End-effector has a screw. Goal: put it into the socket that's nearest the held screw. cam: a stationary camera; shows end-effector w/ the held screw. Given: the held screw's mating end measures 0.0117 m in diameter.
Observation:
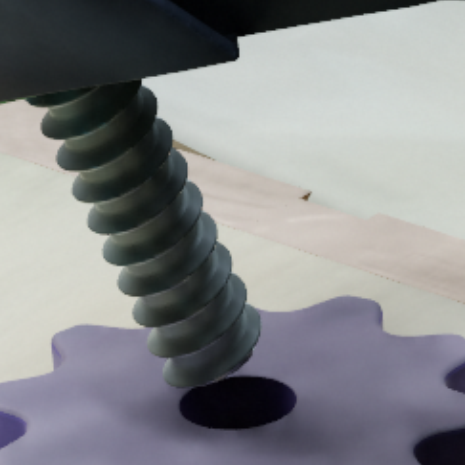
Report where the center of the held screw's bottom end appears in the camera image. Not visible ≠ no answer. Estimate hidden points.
(213, 362)

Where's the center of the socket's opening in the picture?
(237, 401)

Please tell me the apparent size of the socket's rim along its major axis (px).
117 px

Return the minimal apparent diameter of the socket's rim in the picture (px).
53 px

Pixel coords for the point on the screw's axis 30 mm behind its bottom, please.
(101, 131)

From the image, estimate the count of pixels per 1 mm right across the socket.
9.8

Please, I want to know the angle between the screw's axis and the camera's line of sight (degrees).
58°

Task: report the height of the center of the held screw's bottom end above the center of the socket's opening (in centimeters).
0.40 cm

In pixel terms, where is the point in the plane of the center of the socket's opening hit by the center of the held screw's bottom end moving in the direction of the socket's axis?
(216, 397)

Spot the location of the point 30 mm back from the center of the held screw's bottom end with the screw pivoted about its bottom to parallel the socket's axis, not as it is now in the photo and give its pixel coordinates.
(192, 94)

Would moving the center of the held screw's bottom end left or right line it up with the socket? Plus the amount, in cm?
Right, 0.21 cm

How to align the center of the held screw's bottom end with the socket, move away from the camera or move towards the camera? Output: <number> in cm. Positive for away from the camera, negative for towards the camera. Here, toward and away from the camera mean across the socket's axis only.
-0.12

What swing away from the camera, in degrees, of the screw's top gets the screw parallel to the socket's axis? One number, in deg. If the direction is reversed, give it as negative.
7

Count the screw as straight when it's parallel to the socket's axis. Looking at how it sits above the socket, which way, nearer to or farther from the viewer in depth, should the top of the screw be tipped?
Away from the viewer

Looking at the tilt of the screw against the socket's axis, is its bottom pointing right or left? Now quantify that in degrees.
Right, 18°
